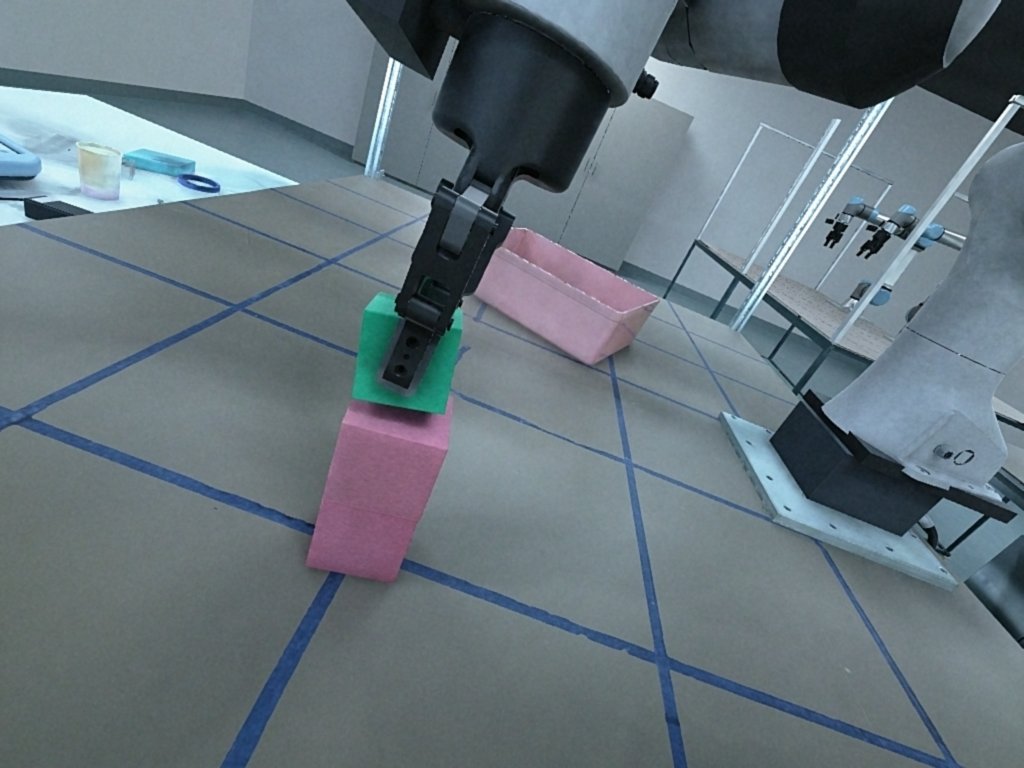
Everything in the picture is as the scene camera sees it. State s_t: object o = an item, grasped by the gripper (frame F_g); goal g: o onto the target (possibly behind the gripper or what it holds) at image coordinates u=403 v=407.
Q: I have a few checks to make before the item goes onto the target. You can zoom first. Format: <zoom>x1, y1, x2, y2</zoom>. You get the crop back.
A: <zoom>270, 260, 520, 510</zoom>
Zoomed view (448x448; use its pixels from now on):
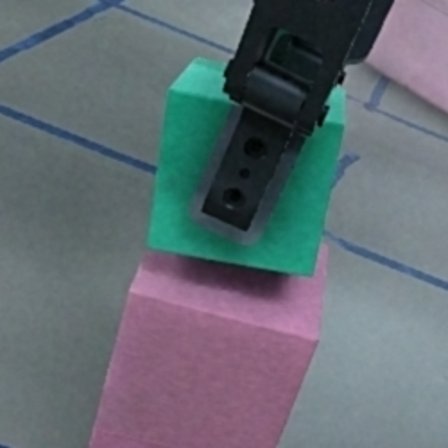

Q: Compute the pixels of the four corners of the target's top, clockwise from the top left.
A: x=168, y=196, x=329, y=244, x=320, y=340, x=127, y=289

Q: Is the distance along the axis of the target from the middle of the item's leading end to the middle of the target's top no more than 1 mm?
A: no

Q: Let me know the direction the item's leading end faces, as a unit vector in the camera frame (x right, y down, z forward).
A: [-0.23, 0.91, 0.33]

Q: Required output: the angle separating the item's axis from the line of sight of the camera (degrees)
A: 67°

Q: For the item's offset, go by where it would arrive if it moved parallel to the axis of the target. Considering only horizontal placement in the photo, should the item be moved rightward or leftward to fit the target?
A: It should be moved rightward.

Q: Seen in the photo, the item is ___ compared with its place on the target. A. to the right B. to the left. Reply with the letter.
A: B

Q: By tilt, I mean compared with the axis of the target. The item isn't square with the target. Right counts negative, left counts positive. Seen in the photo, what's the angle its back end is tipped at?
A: 7°

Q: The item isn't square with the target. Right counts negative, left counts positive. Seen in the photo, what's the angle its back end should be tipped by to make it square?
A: -7°

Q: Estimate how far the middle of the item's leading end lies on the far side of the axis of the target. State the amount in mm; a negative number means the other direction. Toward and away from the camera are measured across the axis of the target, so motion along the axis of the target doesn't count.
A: 0.4

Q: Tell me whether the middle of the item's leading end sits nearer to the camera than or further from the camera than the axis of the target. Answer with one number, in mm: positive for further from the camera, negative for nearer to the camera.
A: 0.4

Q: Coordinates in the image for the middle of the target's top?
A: x=239, y=264

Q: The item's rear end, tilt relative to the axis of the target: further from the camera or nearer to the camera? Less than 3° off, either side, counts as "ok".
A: further

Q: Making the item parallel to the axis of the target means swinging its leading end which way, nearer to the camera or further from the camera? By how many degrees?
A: further, 9°

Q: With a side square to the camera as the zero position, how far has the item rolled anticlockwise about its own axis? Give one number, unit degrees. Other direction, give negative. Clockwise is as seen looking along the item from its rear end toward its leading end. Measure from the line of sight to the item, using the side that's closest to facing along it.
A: -3

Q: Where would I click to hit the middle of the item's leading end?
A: x=239, y=234

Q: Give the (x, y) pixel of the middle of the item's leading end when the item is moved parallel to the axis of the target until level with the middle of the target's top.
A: x=231, y=261
